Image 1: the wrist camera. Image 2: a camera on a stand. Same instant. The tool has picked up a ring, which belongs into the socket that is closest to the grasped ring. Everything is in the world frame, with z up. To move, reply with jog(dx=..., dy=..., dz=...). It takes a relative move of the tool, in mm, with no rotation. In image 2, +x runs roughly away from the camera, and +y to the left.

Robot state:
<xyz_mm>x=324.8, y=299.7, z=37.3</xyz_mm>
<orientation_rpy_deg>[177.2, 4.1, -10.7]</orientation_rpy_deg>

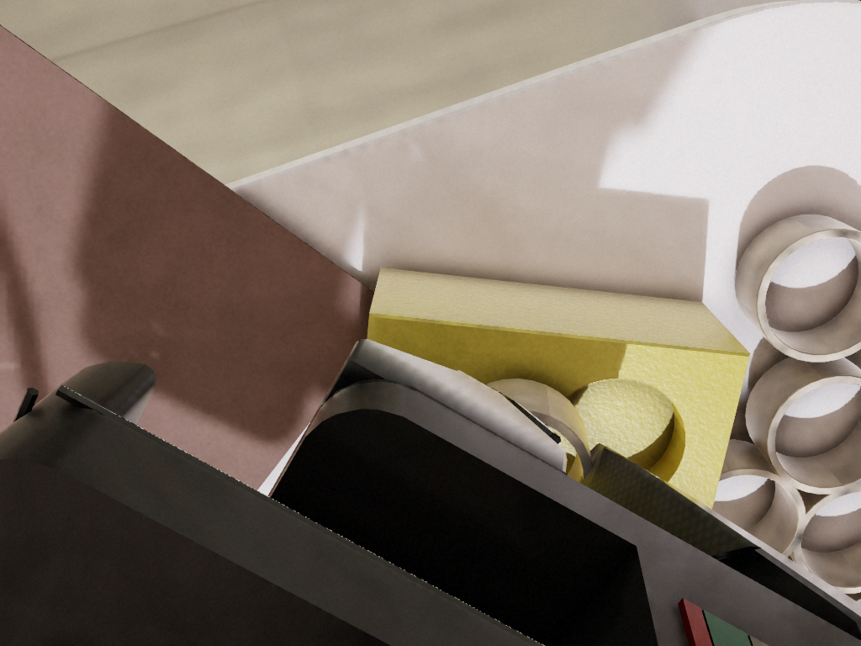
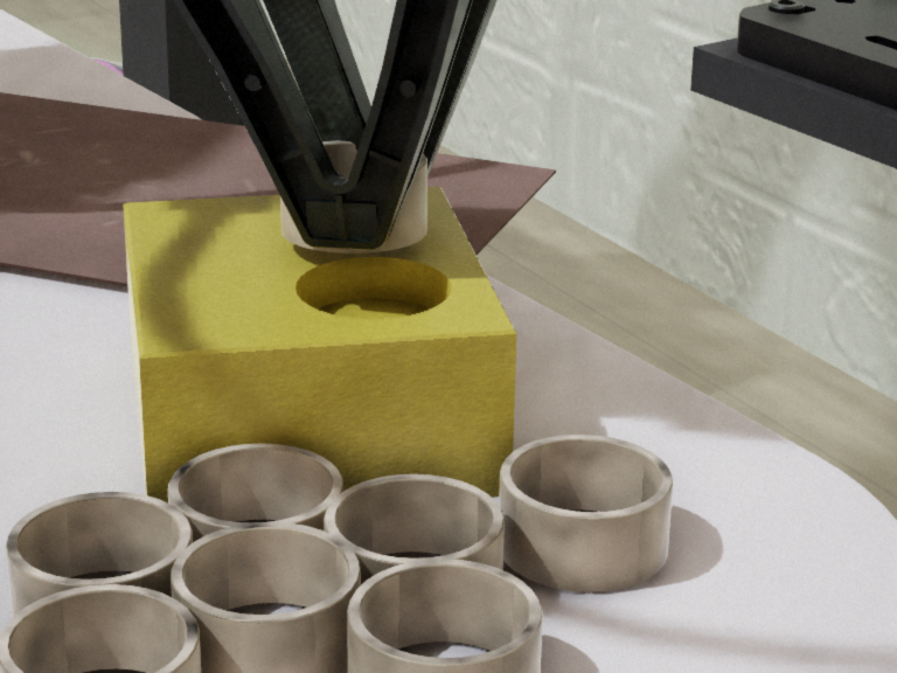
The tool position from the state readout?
x=324.8, y=299.7, z=37.3
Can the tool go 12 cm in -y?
jog(dx=0.0, dy=-120.0, dz=0.0)
